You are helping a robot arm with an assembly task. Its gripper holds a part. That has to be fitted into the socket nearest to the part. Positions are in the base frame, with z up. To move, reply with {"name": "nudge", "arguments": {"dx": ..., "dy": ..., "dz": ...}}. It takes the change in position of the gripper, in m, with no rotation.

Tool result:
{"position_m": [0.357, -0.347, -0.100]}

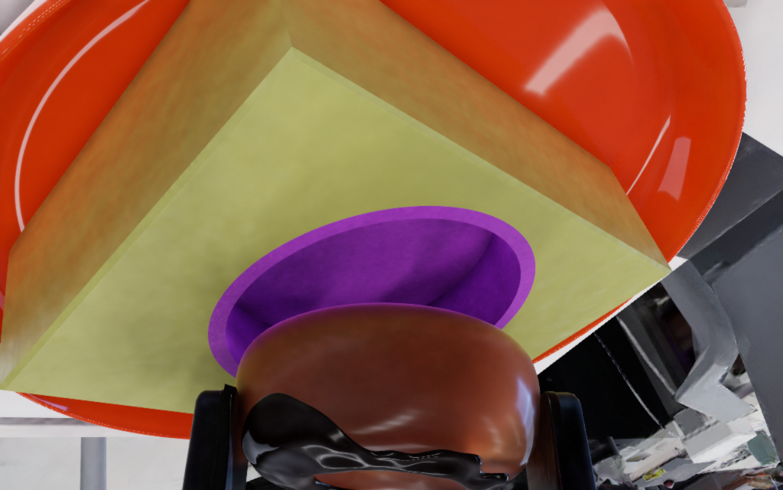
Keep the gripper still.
{"name": "nudge", "arguments": {"dx": 0.000, "dy": 0.000, "dz": 0.000}}
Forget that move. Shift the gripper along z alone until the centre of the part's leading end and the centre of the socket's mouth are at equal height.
{"name": "nudge", "arguments": {"dx": 0.000, "dy": 0.000, "dz": -0.007}}
